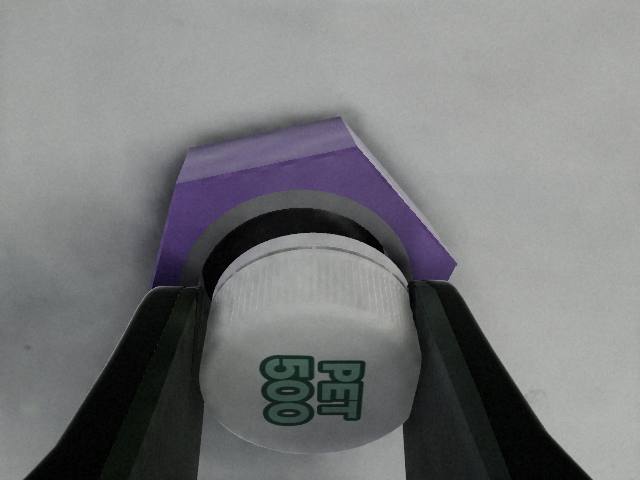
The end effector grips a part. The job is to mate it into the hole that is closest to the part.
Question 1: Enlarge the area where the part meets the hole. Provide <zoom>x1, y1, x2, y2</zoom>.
<zoom>80, 90, 470, 480</zoom>
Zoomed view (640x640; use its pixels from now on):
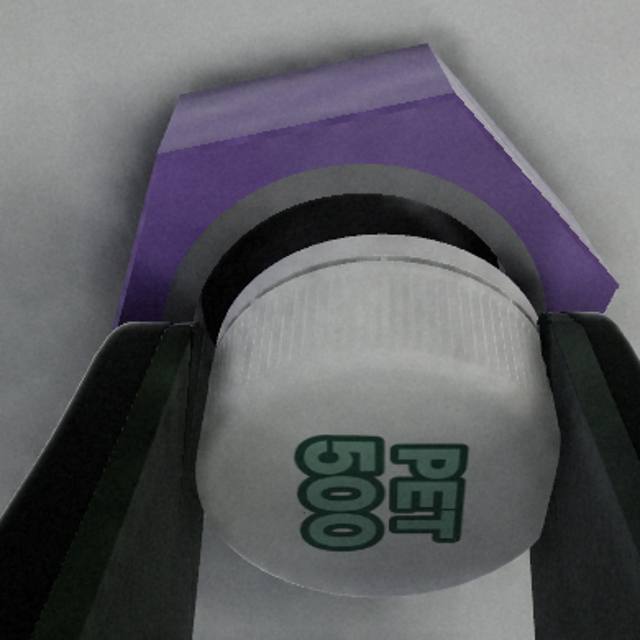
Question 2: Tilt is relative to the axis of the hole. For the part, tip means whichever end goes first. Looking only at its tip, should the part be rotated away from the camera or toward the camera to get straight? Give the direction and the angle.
Away from the camera, 9°
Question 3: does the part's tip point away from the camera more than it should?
no
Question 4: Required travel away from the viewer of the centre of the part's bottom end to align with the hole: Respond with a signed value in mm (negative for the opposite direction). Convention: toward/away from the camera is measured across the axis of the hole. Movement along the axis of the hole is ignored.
-0.5
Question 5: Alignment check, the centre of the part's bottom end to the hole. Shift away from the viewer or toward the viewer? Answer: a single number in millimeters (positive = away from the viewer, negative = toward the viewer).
-0.5
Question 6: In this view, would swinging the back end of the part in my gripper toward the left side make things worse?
Yes
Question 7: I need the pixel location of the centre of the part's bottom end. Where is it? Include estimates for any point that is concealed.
[381, 367]
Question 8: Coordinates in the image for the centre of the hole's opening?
[358, 343]
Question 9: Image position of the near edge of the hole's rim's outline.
[337, 194]
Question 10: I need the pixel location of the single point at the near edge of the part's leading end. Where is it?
[361, 233]
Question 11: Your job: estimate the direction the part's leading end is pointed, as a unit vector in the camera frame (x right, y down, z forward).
[-0.02, -0.59, 0.81]
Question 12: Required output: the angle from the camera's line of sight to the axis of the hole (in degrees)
33 deg
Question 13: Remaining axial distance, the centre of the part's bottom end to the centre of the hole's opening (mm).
3.8 mm
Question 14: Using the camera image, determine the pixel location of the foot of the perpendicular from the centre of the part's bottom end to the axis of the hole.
[361, 365]
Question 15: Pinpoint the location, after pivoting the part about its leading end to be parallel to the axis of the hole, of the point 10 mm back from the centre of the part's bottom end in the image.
[392, 436]
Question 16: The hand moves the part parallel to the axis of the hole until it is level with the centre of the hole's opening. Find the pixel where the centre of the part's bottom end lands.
[378, 344]
